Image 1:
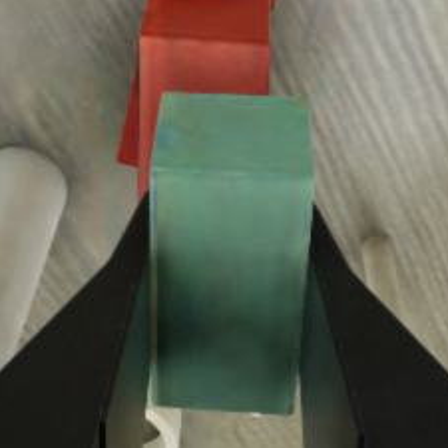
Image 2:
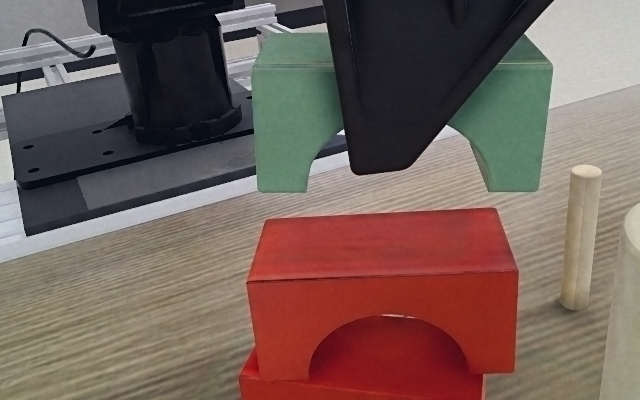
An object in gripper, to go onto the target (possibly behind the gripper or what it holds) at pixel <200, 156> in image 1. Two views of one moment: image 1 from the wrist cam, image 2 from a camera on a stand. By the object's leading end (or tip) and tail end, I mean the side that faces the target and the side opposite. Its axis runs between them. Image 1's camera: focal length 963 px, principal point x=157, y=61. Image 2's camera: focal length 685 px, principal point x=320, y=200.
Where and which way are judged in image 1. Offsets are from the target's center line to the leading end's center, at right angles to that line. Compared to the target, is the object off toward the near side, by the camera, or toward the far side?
Toward the far side, 4.0 mm.
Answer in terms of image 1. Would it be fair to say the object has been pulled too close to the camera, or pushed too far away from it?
pushed
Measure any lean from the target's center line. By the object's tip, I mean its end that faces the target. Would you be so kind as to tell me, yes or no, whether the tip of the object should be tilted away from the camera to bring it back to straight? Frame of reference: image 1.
Yes
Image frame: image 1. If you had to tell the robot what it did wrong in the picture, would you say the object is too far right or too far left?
I'd say it's too far right.
